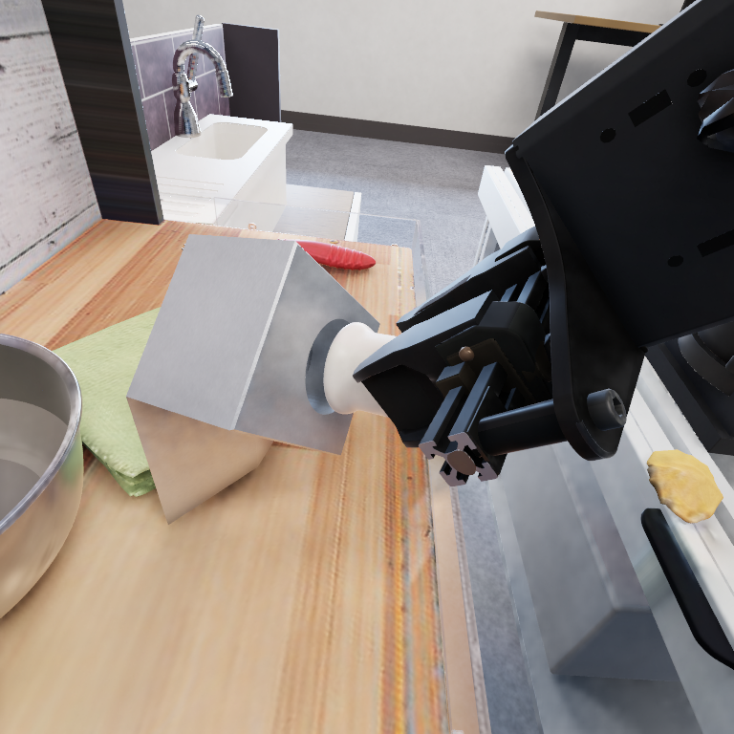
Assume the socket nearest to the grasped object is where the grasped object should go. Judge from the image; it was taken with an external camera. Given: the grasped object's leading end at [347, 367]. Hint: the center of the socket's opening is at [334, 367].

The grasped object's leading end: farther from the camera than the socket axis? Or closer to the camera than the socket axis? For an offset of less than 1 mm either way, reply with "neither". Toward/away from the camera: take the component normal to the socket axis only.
farther
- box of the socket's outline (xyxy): [305, 319, 358, 414]
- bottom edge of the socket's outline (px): [324, 414]
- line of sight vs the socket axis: 59°
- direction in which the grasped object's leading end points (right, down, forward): [-0.87, -0.18, 0.45]
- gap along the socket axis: 2.0 mm
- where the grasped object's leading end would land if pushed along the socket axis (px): [342, 366]
